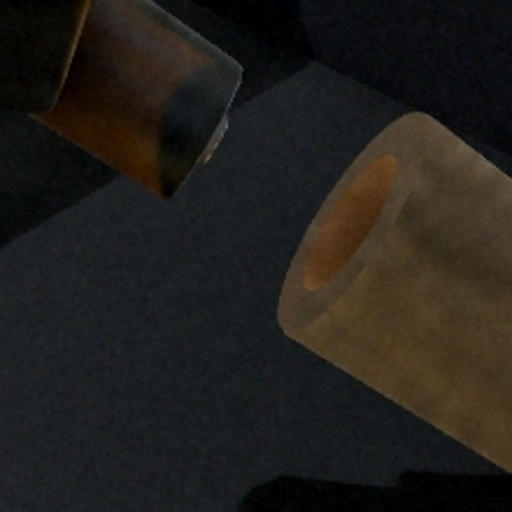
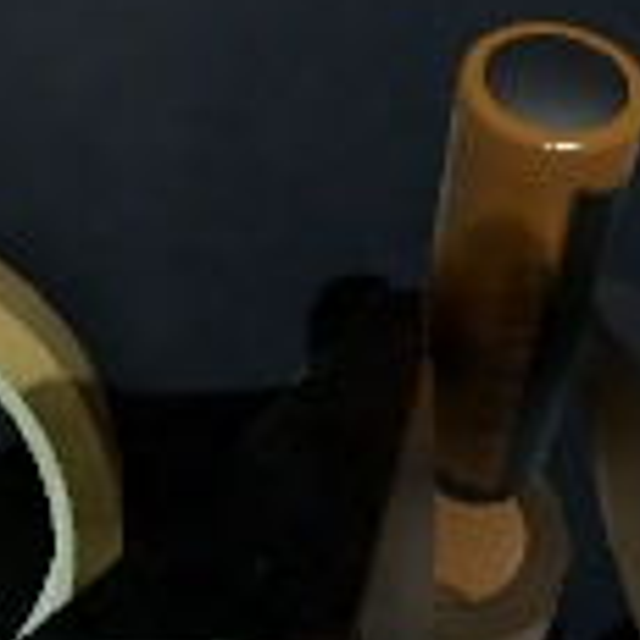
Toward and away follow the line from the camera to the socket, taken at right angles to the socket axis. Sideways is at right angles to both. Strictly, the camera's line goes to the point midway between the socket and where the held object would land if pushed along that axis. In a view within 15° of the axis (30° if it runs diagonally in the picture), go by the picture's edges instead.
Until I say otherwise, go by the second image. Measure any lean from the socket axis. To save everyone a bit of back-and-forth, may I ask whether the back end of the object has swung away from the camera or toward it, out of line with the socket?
Away
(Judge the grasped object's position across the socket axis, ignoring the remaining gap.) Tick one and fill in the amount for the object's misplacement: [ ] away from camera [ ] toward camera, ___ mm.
Away from camera, 1.8 mm
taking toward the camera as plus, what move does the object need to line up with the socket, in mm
+1.8 mm
